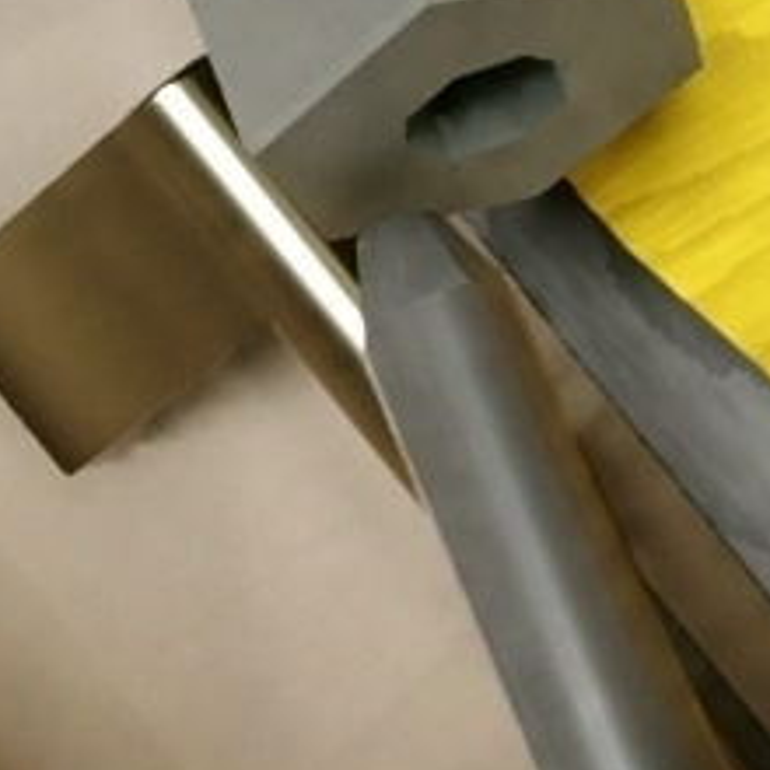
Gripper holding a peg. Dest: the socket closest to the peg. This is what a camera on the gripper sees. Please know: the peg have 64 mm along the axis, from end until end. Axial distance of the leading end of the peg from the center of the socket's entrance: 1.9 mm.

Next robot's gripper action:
Move the peg 5.8 mm right and 3.6 mm to the near side. Then push it straight in.
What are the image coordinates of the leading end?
[396, 228]
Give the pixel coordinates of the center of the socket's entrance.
[488, 109]
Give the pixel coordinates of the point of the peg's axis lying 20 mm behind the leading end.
[569, 632]
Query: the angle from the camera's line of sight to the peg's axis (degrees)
67 degrees
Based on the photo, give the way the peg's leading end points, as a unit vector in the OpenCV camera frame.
[-0.36, -0.84, 0.41]
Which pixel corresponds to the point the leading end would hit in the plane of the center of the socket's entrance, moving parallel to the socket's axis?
[381, 192]
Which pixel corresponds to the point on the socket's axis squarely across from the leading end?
[504, 146]
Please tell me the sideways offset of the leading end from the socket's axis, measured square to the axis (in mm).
6.9 mm
